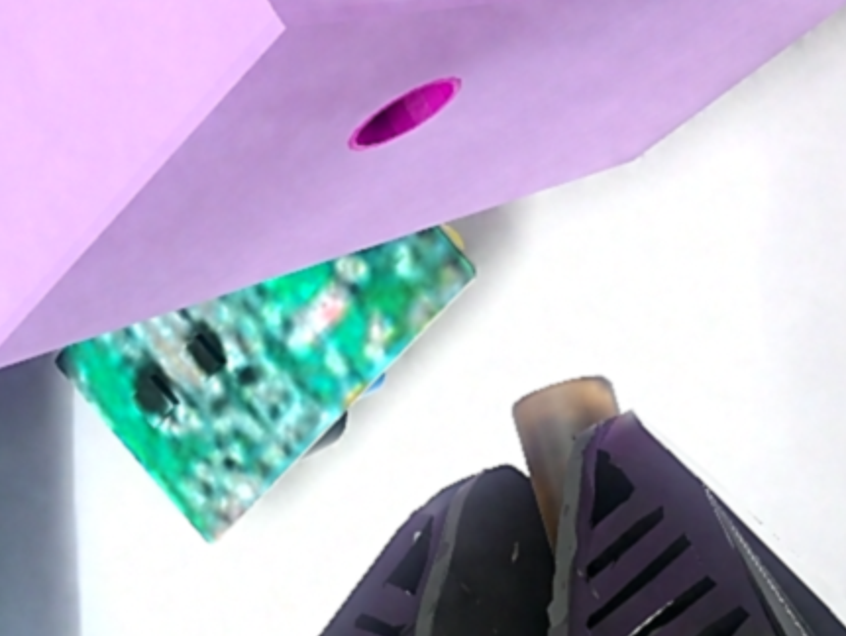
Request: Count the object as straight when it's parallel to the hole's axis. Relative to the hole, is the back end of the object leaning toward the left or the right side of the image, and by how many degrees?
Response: Toward the left side, 13 degrees

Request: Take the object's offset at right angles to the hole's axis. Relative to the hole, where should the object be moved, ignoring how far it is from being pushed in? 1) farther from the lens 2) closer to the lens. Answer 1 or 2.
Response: 1

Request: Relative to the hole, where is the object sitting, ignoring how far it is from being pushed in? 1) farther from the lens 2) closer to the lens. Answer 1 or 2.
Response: 2

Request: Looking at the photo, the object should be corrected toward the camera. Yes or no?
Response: No

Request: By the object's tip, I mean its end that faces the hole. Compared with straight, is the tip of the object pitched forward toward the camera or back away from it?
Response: The tip is pitched back away from the camera.

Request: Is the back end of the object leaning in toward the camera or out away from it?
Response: toward
